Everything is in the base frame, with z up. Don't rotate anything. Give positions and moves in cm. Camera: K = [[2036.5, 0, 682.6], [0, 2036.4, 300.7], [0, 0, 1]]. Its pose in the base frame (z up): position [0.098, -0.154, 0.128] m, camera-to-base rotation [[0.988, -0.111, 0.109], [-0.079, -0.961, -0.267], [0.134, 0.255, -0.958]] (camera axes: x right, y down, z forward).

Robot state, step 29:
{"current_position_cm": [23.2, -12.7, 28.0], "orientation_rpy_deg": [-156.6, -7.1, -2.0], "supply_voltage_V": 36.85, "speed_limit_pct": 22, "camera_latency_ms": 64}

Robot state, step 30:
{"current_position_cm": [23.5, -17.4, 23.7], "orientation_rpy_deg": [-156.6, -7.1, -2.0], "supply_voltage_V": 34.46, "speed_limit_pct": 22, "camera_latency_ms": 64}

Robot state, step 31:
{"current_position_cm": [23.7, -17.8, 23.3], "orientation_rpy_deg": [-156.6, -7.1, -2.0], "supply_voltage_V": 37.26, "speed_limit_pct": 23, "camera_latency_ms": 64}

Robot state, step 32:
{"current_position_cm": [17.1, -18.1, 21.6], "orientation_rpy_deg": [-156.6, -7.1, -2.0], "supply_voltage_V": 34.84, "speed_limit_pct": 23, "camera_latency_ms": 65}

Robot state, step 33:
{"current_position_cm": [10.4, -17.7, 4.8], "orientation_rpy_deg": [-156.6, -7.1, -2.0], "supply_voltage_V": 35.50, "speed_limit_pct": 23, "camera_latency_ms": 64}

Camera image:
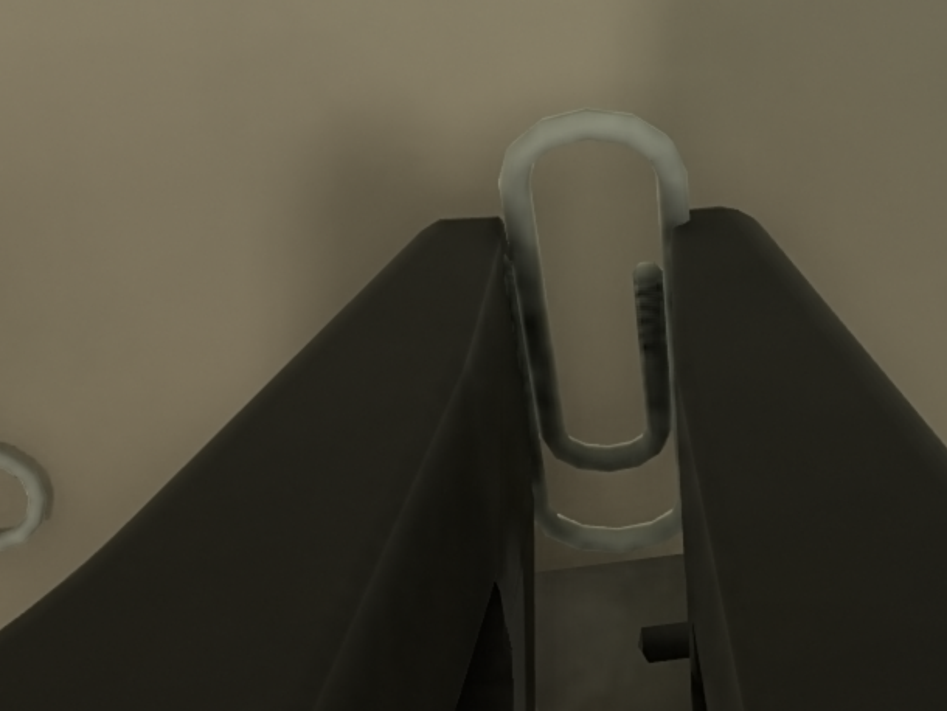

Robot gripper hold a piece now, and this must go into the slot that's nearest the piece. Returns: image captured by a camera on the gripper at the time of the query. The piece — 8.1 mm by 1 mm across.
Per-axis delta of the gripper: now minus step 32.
[-6.7, 0.4, -16.8]

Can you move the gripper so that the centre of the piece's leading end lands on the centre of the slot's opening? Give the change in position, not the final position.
[0.5, -0.6, -0.2]

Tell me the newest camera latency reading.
64 ms
